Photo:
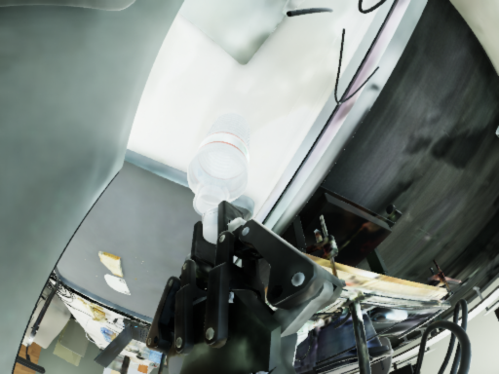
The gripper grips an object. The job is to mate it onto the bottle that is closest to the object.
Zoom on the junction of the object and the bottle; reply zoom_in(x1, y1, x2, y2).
zoom_in(170, 160, 270, 260)
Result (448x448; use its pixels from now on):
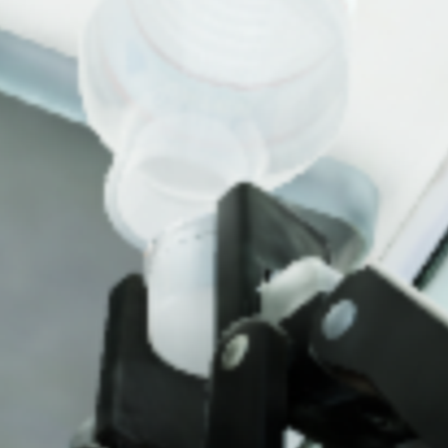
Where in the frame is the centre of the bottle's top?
(177, 205)
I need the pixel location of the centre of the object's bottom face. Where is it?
(218, 266)
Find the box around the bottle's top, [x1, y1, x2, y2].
[116, 155, 237, 252]
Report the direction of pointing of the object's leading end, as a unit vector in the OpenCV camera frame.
[-0.15, -0.60, 0.79]
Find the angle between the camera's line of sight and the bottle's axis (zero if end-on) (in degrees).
40
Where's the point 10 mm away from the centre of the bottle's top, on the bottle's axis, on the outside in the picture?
(167, 241)
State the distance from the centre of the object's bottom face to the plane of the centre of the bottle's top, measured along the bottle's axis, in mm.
3.8
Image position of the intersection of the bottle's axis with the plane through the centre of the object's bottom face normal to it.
(173, 219)
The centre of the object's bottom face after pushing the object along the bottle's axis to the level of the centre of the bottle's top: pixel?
(220, 252)
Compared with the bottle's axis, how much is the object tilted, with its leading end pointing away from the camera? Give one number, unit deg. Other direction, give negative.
-1
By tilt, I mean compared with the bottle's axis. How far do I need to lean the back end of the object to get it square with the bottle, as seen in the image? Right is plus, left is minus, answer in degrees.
-10°
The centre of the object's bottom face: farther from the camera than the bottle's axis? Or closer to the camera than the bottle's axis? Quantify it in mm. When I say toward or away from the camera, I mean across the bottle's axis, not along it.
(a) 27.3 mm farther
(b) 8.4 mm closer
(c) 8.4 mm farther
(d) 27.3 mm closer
c
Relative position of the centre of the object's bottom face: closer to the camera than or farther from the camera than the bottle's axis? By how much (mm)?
8.4 mm farther
